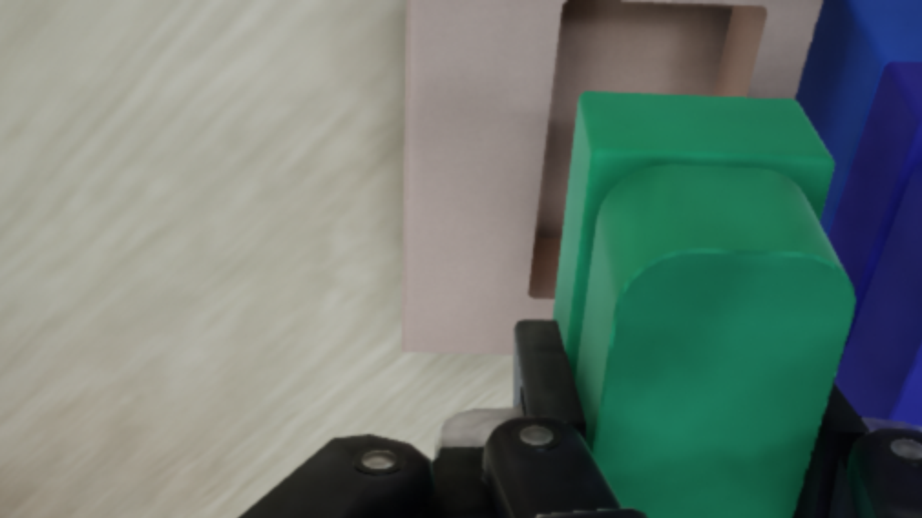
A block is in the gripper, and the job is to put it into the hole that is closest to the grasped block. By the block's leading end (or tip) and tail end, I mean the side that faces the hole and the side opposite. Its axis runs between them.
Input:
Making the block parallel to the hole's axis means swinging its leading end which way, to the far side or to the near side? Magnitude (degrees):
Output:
7 degrees to the near side

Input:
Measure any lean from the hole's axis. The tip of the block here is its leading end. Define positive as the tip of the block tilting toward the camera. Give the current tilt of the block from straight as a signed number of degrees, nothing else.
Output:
-7

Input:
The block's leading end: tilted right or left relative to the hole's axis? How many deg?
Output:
1 degree left

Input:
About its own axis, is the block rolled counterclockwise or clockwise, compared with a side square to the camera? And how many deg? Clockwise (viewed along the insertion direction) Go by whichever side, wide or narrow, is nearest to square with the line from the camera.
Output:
20 degrees clockwise

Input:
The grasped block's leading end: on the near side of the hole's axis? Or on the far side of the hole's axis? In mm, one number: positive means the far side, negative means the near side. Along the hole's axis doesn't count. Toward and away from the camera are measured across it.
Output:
-0.2

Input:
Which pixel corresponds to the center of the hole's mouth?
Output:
x=635, y=167

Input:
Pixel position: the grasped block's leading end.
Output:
x=657, y=277

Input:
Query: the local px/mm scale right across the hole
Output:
5.7

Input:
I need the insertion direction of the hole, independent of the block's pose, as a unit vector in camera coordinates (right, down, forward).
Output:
[-0.01, -0.65, 0.76]

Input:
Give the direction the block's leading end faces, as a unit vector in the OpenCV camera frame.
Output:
[0.00, -0.55, 0.83]

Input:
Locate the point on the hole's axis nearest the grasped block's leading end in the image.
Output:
x=660, y=278

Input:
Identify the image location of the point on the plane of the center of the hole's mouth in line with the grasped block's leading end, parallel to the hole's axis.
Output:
x=633, y=167

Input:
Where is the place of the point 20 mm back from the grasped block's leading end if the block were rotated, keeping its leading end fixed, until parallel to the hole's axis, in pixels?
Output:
x=677, y=370
